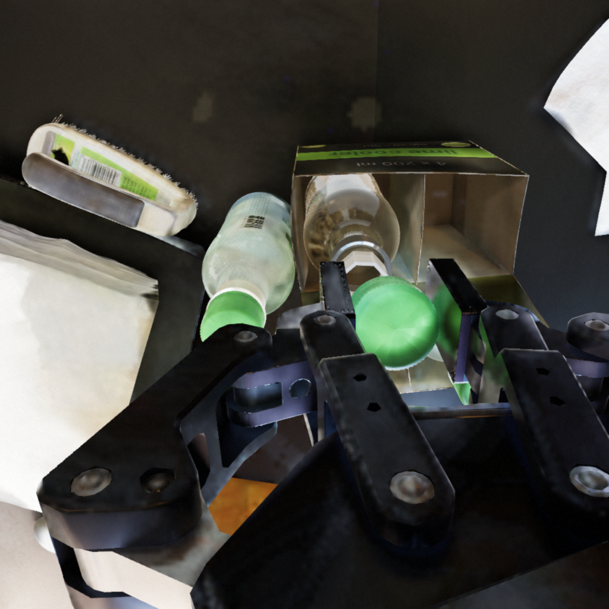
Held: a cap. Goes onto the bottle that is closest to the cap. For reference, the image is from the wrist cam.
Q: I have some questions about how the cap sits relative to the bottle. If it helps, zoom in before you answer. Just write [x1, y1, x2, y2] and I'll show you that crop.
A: [190, 170, 430, 410]
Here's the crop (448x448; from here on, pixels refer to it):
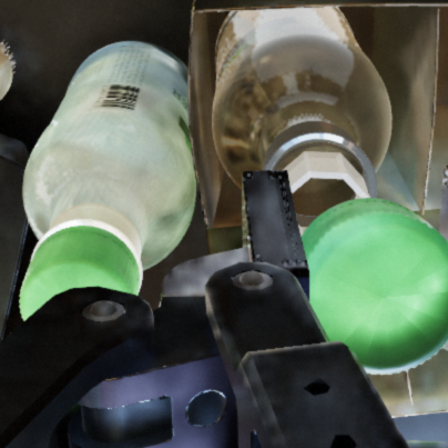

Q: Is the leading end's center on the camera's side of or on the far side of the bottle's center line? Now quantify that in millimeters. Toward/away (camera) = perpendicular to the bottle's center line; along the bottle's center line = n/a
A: 6.4 mm to the camera's side

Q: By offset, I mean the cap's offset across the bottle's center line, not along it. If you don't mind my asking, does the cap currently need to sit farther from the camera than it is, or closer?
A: farther

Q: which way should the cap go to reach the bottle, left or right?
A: left

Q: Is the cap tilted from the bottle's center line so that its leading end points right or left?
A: left

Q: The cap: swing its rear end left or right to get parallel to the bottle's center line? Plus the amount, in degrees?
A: 5° left

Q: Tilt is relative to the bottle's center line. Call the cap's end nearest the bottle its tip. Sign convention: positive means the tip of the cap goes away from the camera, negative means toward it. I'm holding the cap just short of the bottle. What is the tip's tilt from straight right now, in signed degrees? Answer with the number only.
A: 12
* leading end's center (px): (366, 273)
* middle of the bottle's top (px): (323, 215)
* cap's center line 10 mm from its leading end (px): (376, 287)
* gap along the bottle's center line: 45.2 mm
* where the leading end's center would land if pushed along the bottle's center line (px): (338, 182)
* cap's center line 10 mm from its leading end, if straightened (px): (374, 300)
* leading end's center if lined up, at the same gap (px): (347, 313)
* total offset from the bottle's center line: 8.0 mm
